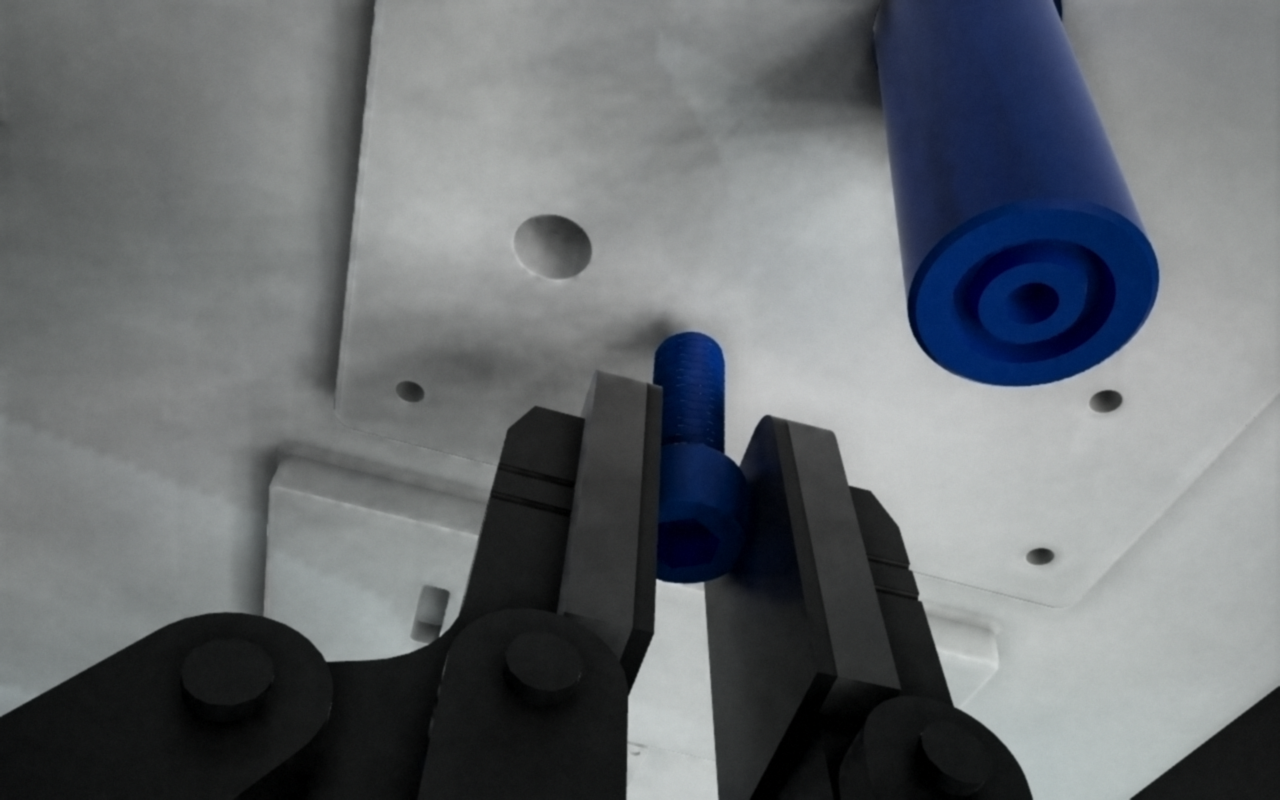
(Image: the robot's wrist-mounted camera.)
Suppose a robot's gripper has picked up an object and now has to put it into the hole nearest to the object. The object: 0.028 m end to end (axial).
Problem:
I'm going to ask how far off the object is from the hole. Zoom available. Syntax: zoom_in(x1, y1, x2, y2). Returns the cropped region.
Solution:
zoom_in(320, 130, 900, 710)
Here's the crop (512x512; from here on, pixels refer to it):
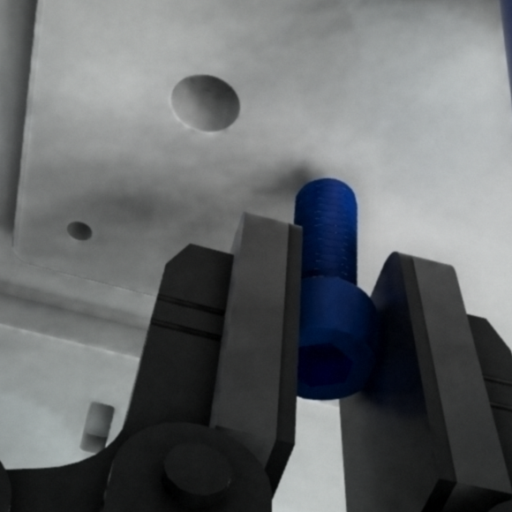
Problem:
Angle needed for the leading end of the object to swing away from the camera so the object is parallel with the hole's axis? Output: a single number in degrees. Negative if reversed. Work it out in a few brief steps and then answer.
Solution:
If it were straight, the object would be seen about 42° from end-on
It's seen about 40° from end-on
Its rear end leans 42 - 40 = 2° towards the camera, so its leading end points away from the camera
Answer: -2
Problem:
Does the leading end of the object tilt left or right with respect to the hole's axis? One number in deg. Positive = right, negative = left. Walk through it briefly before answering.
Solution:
Leading end at (326, 202)
20 mm back along its center line: (322, 313)
If it were straight, that would be at (315, 314)
The difference has a component of 6.5 px right
At about 8.51 px/mm, that's 6.5 / 8.51 = 0.8 mm
Its rear end leans asin(0.8 / 20) = 2° that way, so its leading end points left
Answer: -2
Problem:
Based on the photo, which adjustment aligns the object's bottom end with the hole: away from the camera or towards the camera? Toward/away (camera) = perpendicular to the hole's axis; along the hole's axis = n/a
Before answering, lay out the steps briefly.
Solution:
Leading end at (326, 202), hole at (205, 104)
Gap along the axis ≈ 5.7 mm
Pushed straight in, it lands at (329, 174)
Its miss has a component of 46.7 px away from the camera
Scale that way ≈ 5.9 px/mm
Offset = 46.7 / 5.9 = 7.9 mm
Answer: towards
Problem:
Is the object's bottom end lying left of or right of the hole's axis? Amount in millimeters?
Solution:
right, 17.9 mm
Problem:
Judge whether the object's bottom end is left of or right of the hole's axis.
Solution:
right
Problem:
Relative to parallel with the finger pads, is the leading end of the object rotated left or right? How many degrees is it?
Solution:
left, 1 deg
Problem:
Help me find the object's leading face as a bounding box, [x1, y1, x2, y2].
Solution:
[295, 178, 357, 225]
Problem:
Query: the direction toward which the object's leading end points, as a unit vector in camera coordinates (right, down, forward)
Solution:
[0.06, -0.68, 0.73]
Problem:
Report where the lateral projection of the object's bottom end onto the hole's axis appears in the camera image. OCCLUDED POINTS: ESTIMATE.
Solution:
(197, 131)
